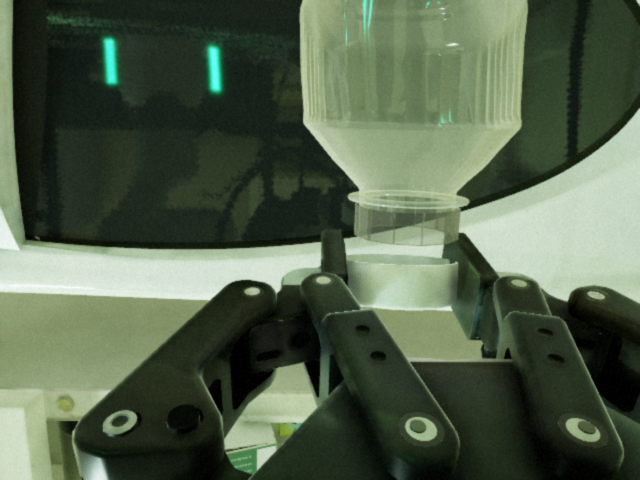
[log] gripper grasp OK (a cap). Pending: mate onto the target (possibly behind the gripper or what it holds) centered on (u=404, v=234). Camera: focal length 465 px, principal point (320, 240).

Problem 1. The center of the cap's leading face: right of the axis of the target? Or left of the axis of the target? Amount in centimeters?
left, 0.21 cm

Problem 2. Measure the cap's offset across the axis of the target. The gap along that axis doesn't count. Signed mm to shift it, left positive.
-2.1 mm

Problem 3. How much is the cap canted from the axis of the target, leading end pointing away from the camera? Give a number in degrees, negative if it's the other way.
9

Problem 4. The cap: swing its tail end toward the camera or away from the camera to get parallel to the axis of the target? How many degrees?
away, 9 deg

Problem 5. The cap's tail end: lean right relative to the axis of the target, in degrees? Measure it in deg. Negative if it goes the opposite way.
1

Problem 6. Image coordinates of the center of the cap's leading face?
(397, 258)

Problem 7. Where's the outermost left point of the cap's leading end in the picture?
(338, 256)

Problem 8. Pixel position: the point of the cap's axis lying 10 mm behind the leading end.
(395, 288)

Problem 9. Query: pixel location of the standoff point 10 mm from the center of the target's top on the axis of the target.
(403, 263)

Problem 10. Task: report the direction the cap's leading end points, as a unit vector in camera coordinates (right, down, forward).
[0.03, -1.00, -0.05]

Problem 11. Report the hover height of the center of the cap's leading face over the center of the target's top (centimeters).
0.86 cm

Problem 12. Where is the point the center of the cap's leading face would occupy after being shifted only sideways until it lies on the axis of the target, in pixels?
(403, 259)

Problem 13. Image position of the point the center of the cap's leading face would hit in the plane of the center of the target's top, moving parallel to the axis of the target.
(398, 234)

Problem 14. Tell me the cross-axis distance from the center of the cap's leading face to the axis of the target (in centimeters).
0.22 cm
